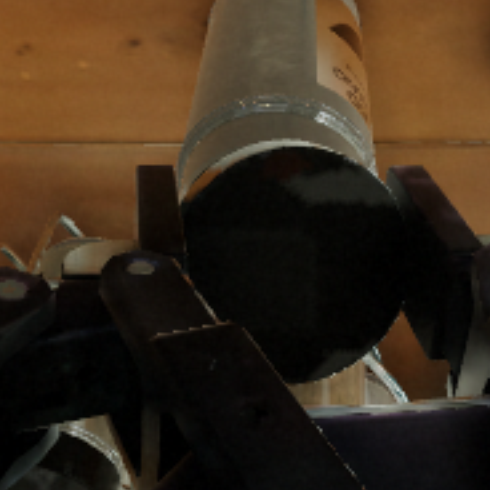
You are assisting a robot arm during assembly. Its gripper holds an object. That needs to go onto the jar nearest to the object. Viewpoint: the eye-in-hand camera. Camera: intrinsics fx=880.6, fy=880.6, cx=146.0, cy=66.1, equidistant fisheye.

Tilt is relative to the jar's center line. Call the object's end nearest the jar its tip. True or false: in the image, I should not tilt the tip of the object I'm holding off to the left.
True

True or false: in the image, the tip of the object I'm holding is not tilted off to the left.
False

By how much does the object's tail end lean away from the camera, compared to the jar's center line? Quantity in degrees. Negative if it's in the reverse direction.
-30

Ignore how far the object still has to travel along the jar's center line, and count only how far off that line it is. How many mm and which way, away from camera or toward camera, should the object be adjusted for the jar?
2.6 mm away from the camera.

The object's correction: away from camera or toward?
Away from the camera.

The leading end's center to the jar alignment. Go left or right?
left

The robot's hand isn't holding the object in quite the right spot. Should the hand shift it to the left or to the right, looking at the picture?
It should shift it to the left.

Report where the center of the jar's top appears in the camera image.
(273, 223)

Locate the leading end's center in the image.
(282, 255)

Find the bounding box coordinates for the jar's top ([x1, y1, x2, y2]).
[175, 142, 371, 293]

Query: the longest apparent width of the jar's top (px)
196 px

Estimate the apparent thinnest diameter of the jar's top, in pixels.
150 px

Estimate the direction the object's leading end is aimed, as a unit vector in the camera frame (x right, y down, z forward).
[-0.03, 0.00, 1.00]

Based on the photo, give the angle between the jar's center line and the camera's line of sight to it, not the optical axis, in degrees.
40 deg

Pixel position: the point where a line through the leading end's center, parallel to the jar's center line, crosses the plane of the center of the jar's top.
(284, 214)

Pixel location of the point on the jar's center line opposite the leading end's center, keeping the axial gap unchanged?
(270, 264)

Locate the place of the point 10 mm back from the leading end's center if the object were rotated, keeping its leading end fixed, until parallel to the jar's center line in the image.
(280, 291)
